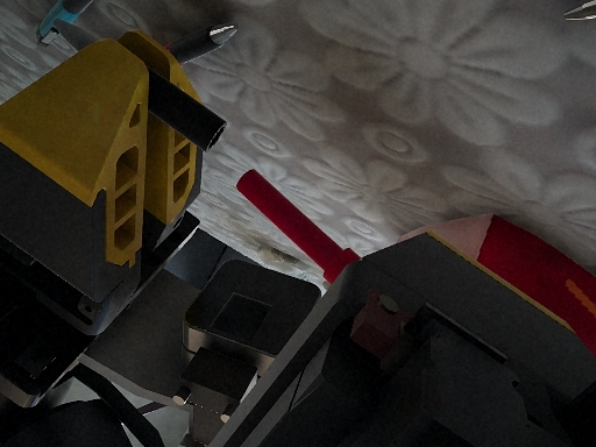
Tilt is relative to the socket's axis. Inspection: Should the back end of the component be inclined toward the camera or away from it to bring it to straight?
The back end should be inclined 19.1° away from the camera.
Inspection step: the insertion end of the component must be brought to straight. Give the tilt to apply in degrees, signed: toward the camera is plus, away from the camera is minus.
19.1°
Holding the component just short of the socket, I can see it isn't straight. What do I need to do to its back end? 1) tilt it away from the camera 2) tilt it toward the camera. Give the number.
1
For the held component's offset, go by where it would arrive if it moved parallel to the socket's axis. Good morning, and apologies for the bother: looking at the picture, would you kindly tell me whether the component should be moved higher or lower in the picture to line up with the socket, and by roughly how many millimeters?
Higher, by 5 mm
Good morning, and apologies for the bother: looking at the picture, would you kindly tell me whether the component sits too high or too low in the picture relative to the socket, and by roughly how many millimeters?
Too low, by 5 mm
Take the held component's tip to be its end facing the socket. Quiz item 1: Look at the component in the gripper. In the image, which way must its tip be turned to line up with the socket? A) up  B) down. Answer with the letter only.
B
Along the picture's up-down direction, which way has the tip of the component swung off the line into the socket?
Upward
